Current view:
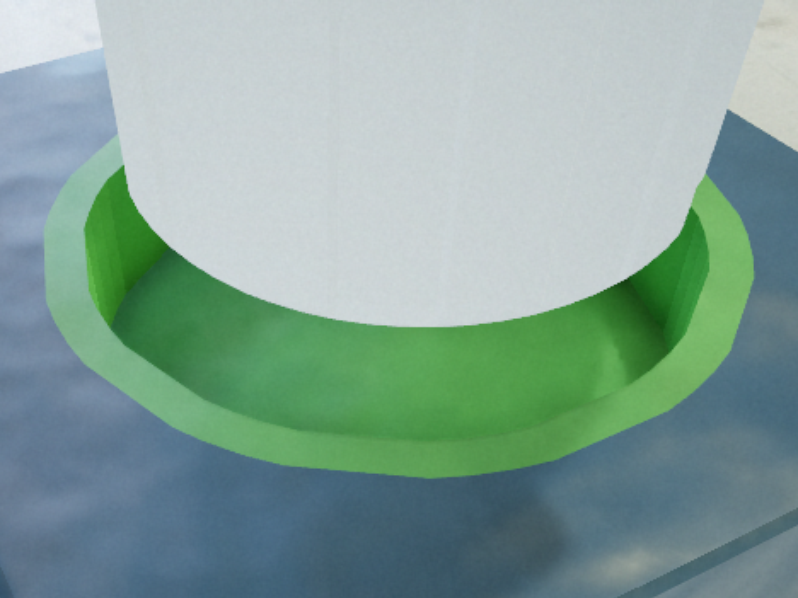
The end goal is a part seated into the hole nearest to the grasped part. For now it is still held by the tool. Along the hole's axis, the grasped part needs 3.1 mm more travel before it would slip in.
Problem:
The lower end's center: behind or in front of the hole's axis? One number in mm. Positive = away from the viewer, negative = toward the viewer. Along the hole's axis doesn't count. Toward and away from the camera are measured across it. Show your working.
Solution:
Lower end at (407, 151), hole at (390, 222)
Gap along the axis ≈ 3.1 mm
Pushed straight in, it lands at (405, 178)
Its miss has a component of 44.6 px away from the viewer
Scale that way ≈ 5.45 px/mm
Offset = 44.6 / 5.45 = 8.2 mm
Answer: 8.2
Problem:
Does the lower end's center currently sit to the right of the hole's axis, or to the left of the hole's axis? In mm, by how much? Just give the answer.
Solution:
right, 1.2 mm
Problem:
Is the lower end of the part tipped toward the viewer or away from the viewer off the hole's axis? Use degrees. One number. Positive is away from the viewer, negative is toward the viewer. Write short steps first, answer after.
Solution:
If it were straight, the part would be seen about 60° from end-on
It's seen about 59° from end-on
Its tail end leans 60 - 59 = 1° toward the viewer, so its lower end points away from the viewer
Answer: 1
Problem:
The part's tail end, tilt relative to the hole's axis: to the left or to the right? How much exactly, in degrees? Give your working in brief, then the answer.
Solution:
Lower end at (407, 151)
10 mm back along its center line: (413, 58)
If it were straight, that would be at (413, 57)
The difference has a component of 0.6 px to the right
At about 10.44 px/mm, that's 0.6 / 10.44 = 0.1 mm
Its tail end leans asin(0.1 / 10) = 1° that way, so its lower end points to the left
Answer: right, 1 degree
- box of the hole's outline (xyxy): [84, 74, 709, 441]
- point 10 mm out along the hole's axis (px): (395, 131)
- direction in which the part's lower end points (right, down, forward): [0.01, 0.66, 0.75]
